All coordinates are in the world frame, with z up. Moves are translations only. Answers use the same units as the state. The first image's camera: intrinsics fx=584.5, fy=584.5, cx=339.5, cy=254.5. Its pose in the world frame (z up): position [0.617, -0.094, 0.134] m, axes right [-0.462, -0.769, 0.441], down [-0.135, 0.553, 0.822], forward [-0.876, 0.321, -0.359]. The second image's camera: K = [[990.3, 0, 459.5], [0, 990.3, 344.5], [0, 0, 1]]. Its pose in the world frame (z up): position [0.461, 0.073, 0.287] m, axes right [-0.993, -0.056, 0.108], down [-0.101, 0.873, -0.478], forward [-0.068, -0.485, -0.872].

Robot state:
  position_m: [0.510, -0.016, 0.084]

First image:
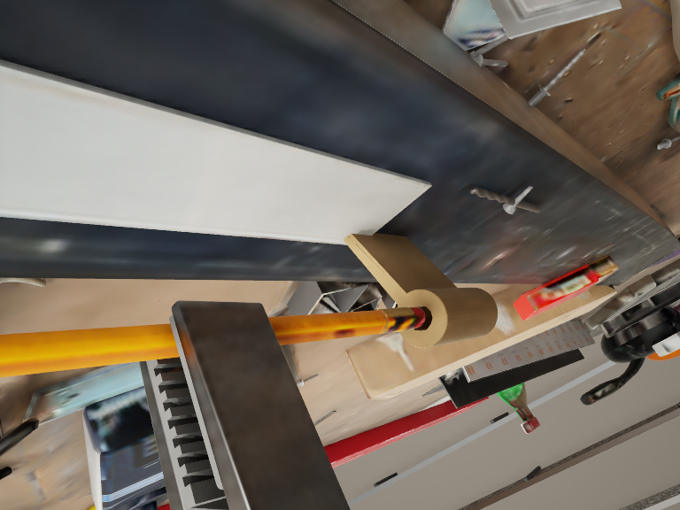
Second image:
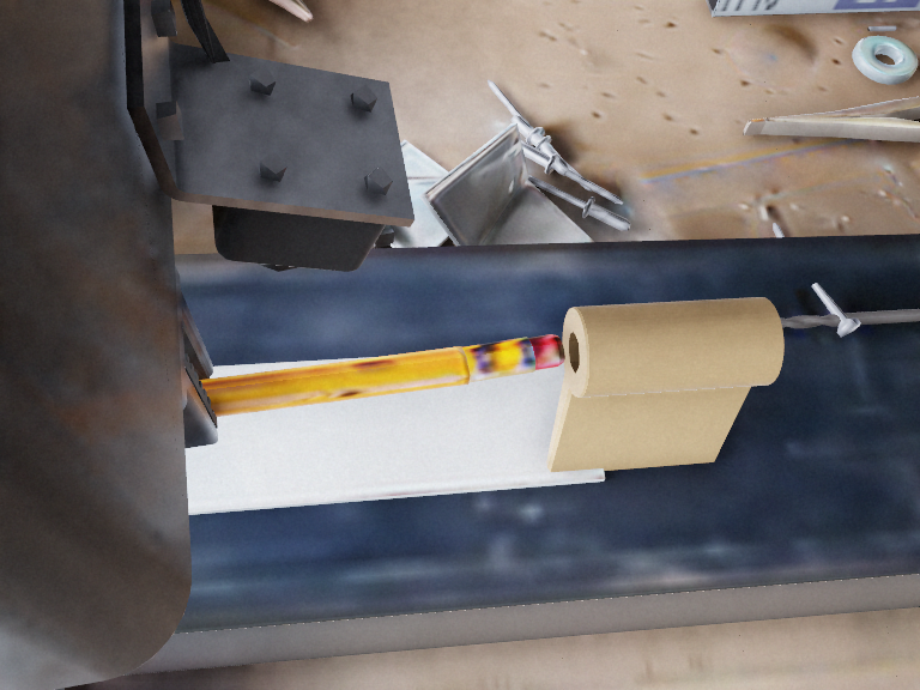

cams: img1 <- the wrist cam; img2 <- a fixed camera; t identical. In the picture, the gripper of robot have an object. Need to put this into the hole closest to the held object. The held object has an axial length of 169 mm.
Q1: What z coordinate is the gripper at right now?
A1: 0.084 m
